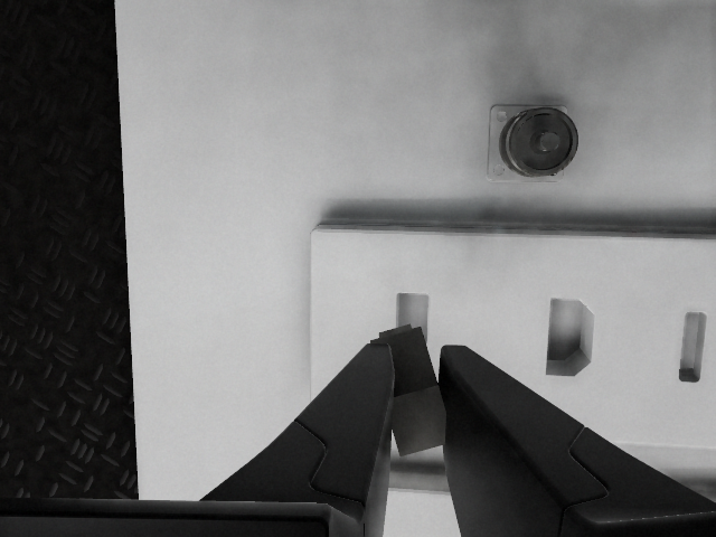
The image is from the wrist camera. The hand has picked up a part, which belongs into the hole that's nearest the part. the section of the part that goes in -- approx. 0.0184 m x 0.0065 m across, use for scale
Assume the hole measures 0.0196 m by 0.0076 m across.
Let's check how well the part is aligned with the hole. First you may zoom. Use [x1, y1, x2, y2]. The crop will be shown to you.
[290, 270, 510, 490]
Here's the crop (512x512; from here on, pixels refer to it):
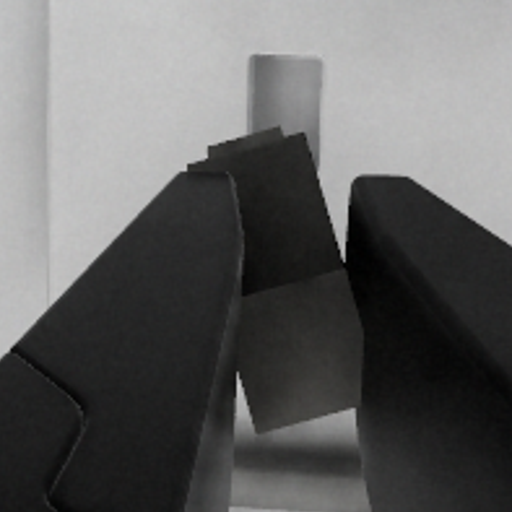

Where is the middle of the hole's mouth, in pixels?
[283, 146]

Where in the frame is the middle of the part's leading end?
[272, 238]

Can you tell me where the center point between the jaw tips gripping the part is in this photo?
[274, 241]

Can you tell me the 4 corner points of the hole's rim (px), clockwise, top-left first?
[248, 52], [323, 55], [316, 239], [244, 235]

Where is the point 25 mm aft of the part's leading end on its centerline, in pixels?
[299, 347]

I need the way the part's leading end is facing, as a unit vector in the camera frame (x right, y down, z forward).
[0.00, -0.14, 0.99]

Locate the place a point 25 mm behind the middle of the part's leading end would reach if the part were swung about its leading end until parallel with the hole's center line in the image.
[258, 357]

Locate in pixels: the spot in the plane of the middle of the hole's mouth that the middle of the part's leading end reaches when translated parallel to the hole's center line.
[283, 148]

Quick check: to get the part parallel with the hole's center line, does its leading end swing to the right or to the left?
Right

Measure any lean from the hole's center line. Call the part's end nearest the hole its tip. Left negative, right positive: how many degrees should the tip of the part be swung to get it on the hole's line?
6°

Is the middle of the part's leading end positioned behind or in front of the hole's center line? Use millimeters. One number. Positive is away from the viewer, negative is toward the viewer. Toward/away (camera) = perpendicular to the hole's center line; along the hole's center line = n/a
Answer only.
0

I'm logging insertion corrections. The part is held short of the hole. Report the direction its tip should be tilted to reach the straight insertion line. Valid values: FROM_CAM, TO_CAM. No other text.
TO_CAM

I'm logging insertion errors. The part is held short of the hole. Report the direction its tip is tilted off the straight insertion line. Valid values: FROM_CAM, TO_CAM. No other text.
FROM_CAM

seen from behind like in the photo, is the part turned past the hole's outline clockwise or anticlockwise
anticlockwise

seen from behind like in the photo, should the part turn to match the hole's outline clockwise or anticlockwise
clockwise

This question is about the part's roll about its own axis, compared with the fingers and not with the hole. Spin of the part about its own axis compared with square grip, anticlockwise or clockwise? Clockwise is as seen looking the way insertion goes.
Anticlockwise
